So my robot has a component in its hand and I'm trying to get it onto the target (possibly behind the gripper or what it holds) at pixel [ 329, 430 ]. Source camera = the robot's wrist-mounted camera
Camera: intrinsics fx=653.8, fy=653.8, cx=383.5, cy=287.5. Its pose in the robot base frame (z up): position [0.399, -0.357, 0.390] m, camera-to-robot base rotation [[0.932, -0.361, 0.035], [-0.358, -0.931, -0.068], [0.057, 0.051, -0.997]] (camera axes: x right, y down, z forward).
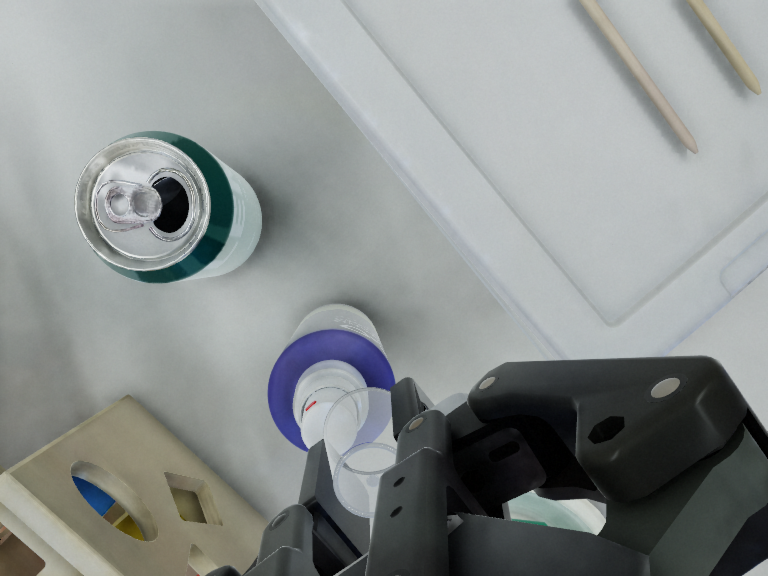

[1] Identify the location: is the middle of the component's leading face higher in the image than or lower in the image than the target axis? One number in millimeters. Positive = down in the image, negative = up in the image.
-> -4.6
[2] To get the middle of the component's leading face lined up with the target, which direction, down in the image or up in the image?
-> Down
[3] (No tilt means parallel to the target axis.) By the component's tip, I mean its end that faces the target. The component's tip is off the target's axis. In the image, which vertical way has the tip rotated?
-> Up
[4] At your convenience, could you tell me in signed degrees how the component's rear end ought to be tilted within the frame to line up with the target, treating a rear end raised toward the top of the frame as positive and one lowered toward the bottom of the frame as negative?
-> +6°
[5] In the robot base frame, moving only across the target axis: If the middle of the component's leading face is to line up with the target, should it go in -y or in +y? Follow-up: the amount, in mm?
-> 0.0 mm
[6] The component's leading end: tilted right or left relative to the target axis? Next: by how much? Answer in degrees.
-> 0°
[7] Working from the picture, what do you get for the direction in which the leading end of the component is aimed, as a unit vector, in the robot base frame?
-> [0.05, 0.10, -0.99]
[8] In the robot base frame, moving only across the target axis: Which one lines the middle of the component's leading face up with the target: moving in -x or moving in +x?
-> -x
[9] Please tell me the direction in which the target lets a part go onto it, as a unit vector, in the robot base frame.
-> [0.00, 0.00, -1.00]
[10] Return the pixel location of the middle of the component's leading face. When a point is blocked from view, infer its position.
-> [369, 430]
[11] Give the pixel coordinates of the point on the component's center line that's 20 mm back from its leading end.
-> [371, 460]
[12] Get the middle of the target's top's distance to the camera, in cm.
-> 20.8 cm
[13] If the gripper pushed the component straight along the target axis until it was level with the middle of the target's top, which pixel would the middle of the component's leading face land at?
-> [367, 414]
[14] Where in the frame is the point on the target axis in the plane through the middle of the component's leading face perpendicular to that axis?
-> [327, 447]
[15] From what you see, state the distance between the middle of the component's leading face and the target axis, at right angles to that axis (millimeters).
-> 12.7
